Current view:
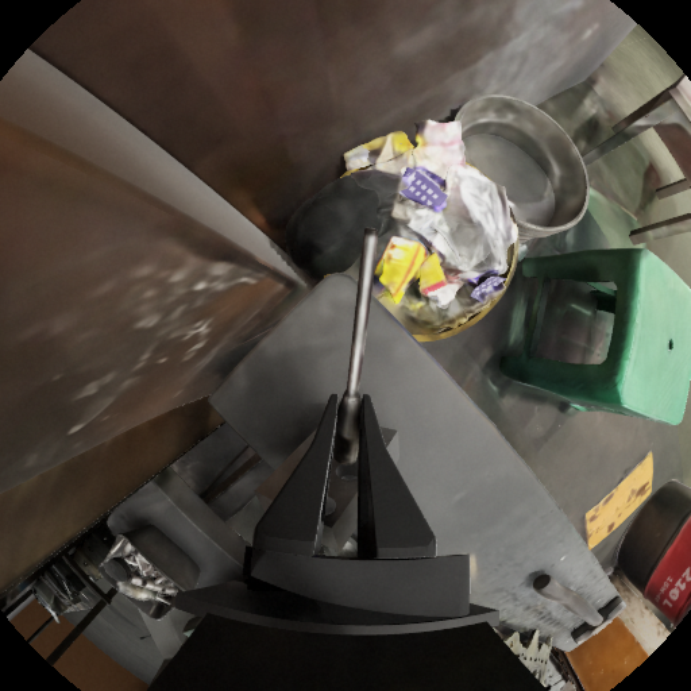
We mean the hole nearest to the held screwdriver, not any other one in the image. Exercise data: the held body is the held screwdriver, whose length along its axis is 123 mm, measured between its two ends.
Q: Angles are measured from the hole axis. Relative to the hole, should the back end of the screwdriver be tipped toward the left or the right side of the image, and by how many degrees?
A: Toward the left side, 11.5 degrees
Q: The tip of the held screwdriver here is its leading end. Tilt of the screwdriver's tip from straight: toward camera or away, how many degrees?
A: Away, 9.0°
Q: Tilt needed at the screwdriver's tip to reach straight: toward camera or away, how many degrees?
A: Toward, 9.0°
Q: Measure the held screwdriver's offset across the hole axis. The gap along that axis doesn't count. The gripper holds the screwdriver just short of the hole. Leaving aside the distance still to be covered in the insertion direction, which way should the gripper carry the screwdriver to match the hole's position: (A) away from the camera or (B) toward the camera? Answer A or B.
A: B
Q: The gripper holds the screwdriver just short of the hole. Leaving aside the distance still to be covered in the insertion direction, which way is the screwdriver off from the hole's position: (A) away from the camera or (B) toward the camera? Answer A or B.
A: A
